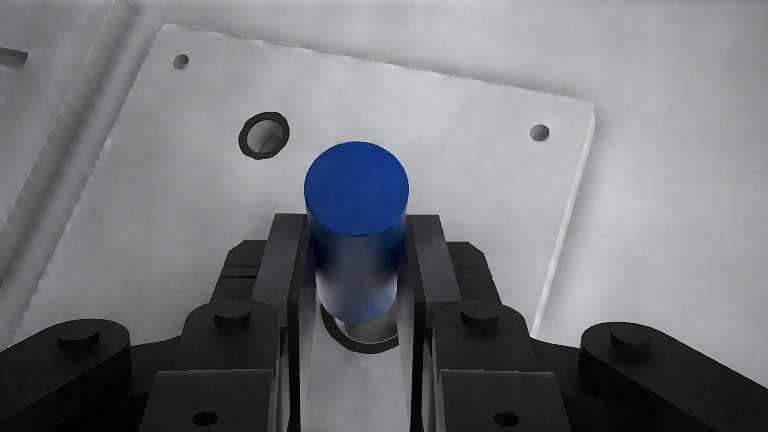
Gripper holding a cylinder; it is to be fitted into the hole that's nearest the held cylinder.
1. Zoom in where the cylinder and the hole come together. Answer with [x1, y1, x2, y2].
[200, 140, 460, 400]
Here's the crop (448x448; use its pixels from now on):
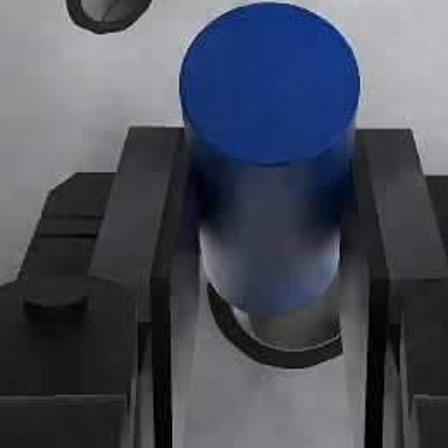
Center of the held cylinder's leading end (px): (270, 251)
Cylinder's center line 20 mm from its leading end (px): (270, 193)
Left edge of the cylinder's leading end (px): (202, 251)
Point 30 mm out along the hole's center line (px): (234, 191)
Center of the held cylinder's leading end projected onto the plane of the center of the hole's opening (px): (281, 266)
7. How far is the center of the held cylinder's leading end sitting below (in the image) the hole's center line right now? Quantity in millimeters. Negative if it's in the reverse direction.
-1.9
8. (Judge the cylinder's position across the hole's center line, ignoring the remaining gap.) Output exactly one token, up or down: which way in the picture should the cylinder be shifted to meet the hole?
down
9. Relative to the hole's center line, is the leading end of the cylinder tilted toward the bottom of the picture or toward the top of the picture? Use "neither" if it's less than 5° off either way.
neither
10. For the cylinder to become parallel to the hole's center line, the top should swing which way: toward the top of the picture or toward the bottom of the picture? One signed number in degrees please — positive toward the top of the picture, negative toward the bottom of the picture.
+1
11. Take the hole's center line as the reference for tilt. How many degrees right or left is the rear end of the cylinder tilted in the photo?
13° right.
